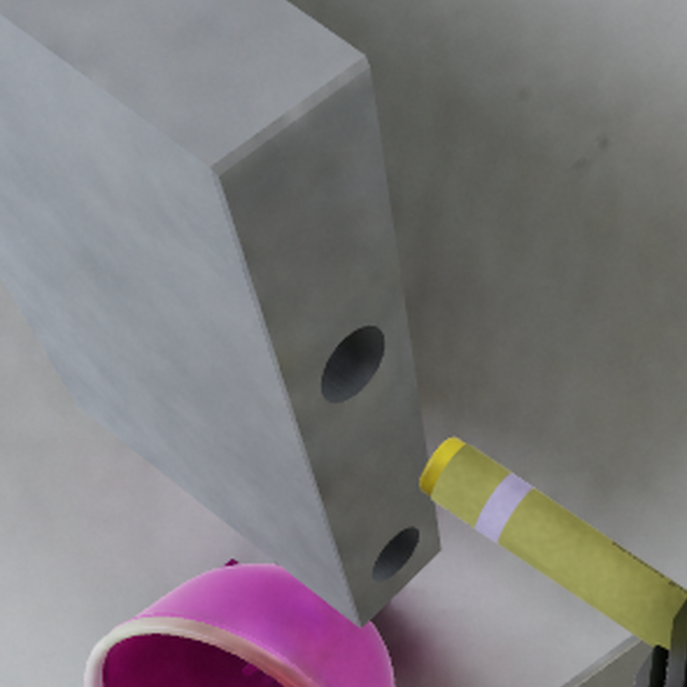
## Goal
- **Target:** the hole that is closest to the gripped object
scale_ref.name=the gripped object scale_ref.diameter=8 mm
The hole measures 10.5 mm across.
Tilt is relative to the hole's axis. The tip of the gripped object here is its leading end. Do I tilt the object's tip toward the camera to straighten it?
No.
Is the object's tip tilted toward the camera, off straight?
Yes.
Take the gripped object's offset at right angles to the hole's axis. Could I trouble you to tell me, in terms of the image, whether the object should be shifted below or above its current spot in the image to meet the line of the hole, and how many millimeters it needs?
Above, 3.3 mm
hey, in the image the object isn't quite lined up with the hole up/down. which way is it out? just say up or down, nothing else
down
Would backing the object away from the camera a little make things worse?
Yes
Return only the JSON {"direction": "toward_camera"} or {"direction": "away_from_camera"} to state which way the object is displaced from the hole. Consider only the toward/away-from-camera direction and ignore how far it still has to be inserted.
{"direction": "away_from_camera"}
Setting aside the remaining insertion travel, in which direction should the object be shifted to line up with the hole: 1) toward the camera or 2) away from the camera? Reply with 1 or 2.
1
